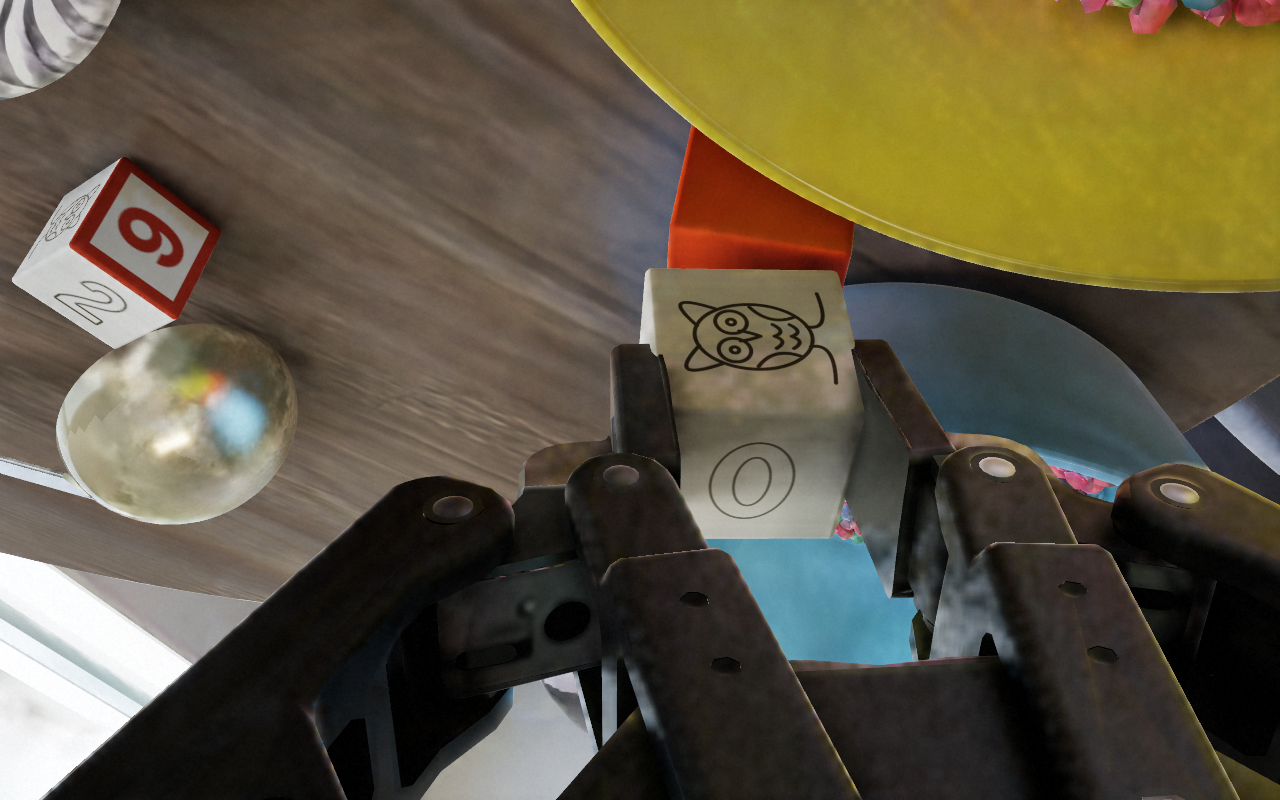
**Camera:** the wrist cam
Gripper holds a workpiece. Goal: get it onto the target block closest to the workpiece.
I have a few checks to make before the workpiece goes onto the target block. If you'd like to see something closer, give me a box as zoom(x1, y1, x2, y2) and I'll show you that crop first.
zoom(610, 120, 1020, 530)
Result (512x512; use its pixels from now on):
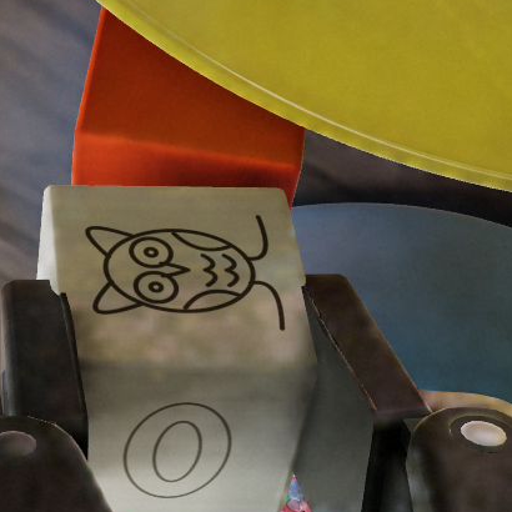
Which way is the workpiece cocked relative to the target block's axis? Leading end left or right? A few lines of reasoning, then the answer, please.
Leading end at (151, 269)
20 mm back along its center line: (167, 387)
If it were straight, that would be at (130, 398)
The difference has a component of 35.5 px right
At about 8.32 px/mm, that's 35.5 / 8.32 = 4.3 mm
Its tail end leans asin(4.3 / 20) = 12° that way, so its leading end points left
=> left
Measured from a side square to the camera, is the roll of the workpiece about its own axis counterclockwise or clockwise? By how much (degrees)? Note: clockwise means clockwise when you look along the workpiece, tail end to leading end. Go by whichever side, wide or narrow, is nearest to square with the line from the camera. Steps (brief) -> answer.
Across its leading end, its midline runs from (36, 268) to (264, 270)
Square to the camera, that would run from (37, 285) to (266, 252)
So it's rolled about 12° clockwise
=> clockwise, 12 deg
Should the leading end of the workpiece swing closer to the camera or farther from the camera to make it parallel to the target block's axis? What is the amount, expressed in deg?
closer, 8 deg
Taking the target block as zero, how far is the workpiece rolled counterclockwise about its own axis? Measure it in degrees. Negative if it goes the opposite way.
-1
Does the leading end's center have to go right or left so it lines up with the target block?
right
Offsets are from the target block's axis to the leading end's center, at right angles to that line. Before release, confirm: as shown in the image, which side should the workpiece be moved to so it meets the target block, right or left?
Right
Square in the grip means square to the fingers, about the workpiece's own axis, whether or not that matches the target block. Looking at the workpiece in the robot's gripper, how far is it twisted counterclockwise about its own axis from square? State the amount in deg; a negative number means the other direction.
-1
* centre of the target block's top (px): (175, 224)
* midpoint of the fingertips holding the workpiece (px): (165, 352)
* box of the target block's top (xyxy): [63, 133, 303, 305]
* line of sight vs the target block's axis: 50 deg
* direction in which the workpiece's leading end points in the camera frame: [-0.05, -0.75, 0.66]
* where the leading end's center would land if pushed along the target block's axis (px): (159, 221)
